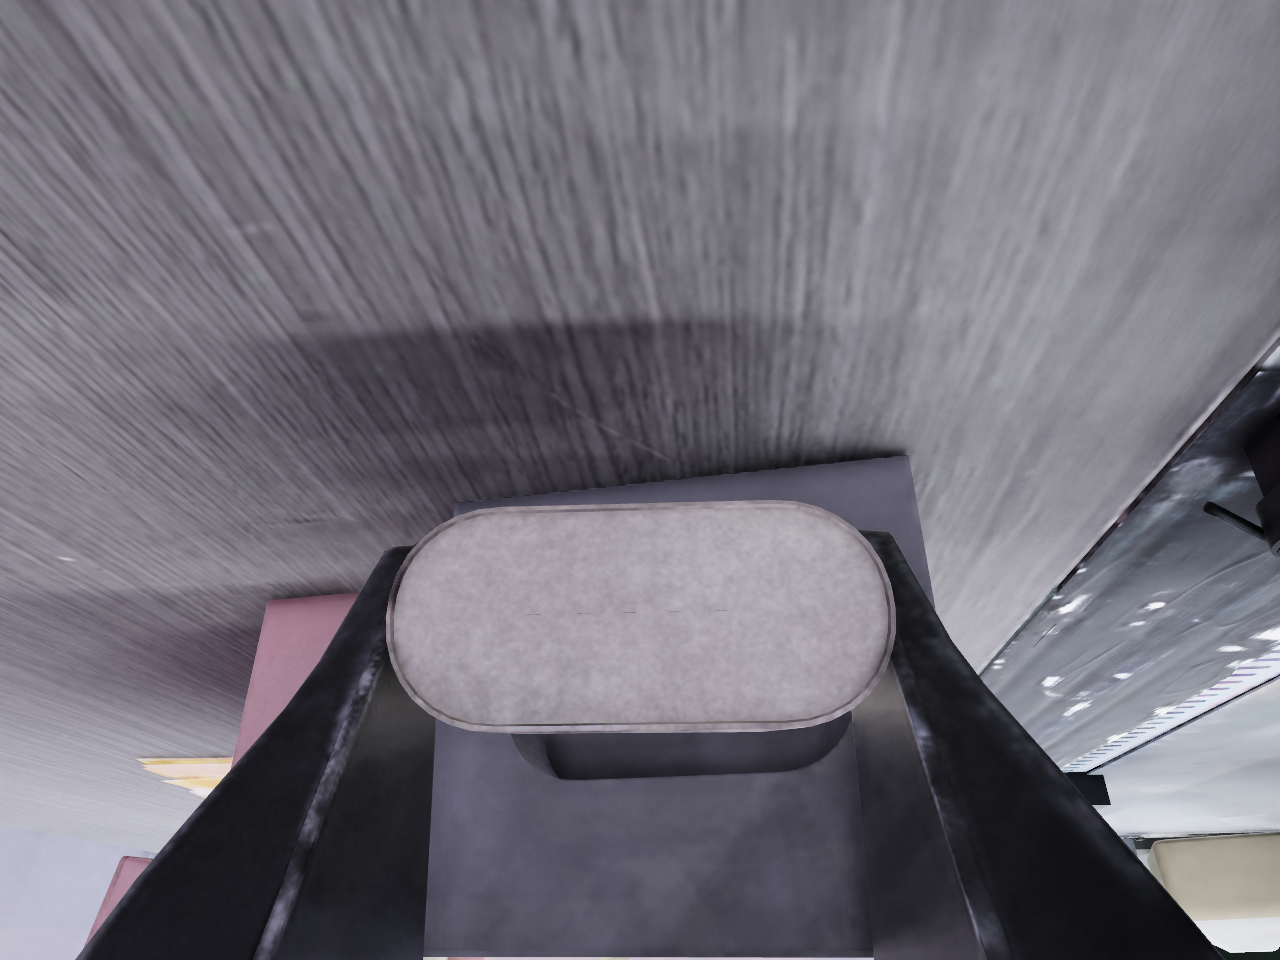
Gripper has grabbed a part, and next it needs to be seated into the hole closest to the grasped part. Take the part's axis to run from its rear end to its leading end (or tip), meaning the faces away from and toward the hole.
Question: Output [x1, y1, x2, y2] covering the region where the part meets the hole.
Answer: [360, 340, 980, 960]
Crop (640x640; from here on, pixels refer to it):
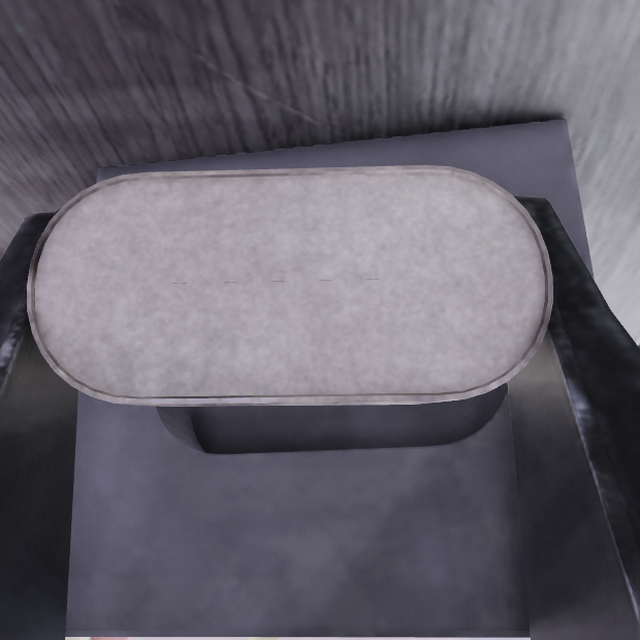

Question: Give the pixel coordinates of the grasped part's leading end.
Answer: (299, 313)

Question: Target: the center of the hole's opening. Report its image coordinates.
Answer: (324, 363)

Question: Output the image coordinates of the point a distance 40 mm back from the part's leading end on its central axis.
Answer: (286, 283)

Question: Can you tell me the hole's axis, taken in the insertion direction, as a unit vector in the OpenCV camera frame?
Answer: [0.22, 0.47, 0.85]

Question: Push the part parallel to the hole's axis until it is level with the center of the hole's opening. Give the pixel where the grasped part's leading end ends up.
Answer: (323, 350)

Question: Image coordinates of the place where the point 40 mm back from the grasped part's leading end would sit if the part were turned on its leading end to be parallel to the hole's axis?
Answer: (241, 227)

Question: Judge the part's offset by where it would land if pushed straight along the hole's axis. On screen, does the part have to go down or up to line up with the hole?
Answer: Down

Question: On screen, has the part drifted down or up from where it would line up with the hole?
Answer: Up

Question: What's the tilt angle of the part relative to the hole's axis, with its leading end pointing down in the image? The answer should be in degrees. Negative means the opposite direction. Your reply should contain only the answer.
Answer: -12

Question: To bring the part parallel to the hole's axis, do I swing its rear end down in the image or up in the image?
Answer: Up

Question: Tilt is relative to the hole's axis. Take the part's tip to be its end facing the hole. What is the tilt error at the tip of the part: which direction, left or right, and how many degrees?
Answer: Left, 9°

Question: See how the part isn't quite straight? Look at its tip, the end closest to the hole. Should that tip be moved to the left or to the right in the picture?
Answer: Right

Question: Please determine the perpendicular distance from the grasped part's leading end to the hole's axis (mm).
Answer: 3 mm
